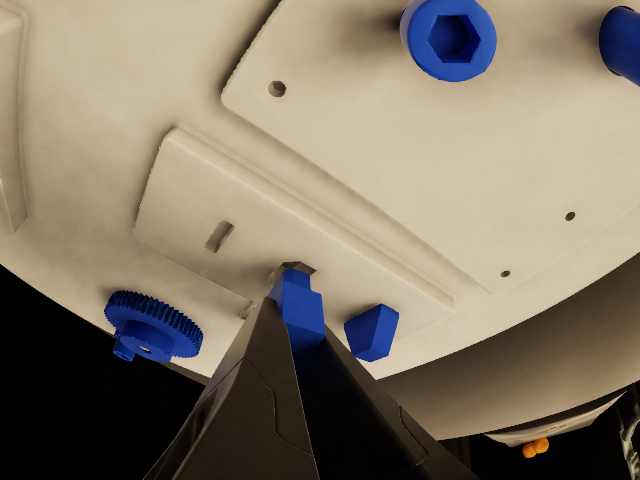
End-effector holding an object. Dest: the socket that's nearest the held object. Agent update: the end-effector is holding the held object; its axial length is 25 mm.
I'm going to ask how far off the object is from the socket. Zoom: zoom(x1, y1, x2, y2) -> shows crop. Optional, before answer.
zoom(230, 220, 350, 340)
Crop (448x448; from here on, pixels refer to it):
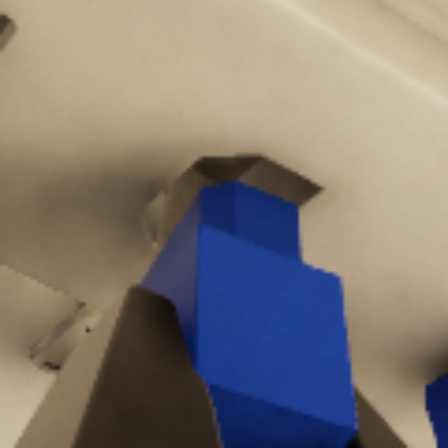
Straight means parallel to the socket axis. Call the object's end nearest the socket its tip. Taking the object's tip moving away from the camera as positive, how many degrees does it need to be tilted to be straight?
-14°
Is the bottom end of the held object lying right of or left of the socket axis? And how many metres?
Right, 0.0001 m
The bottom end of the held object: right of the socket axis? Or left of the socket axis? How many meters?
Right, 0.0001 m
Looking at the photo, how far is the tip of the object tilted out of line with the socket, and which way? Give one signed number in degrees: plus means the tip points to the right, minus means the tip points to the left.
-7°
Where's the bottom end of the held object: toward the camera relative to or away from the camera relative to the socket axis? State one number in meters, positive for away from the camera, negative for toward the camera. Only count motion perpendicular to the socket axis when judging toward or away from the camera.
0.0002
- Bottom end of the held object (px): (211, 253)
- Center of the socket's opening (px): (218, 211)
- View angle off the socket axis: 54 degrees
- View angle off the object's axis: 42 degrees
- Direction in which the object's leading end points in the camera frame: [-0.07, -0.55, 0.83]
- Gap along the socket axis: 0.0044 m
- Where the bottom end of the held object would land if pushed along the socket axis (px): (219, 213)
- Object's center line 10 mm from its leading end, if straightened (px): (193, 351)
